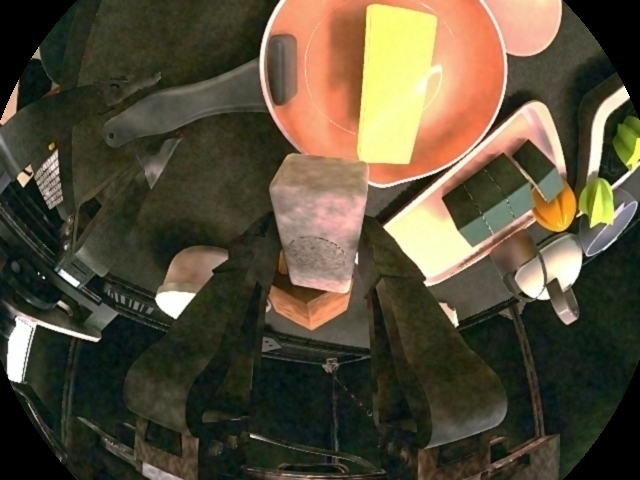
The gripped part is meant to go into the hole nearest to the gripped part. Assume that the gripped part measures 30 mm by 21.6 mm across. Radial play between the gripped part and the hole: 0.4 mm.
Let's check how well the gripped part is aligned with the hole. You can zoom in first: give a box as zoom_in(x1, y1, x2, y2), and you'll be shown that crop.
zoom_in(180, 90, 430, 340)
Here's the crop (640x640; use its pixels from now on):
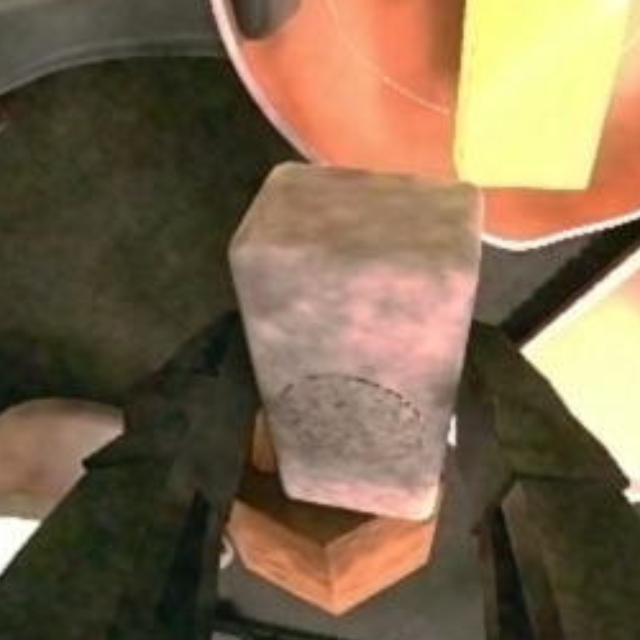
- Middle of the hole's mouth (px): (325, 425)
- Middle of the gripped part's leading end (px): (365, 468)
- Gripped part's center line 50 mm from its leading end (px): (363, 287)
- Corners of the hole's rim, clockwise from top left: (258, 387), (393, 382), (400, 468), (251, 472)
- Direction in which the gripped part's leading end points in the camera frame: [0.01, 0.61, 0.79]
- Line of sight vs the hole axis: 34 degrees
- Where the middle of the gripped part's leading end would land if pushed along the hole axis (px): (365, 471)
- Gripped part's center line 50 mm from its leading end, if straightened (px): (363, 286)
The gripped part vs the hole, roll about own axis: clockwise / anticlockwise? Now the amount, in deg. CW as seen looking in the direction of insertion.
Clockwise, 13 degrees
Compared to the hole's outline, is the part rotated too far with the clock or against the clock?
with
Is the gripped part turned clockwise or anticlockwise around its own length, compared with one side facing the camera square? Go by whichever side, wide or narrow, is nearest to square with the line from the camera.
Clockwise
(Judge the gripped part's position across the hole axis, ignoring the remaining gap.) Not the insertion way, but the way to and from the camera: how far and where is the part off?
11.9 mm too close to the camera
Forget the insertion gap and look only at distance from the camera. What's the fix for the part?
Move it away from the camera.
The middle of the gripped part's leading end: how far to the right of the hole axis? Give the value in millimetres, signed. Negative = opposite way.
+7.8
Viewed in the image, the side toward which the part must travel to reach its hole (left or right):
Left
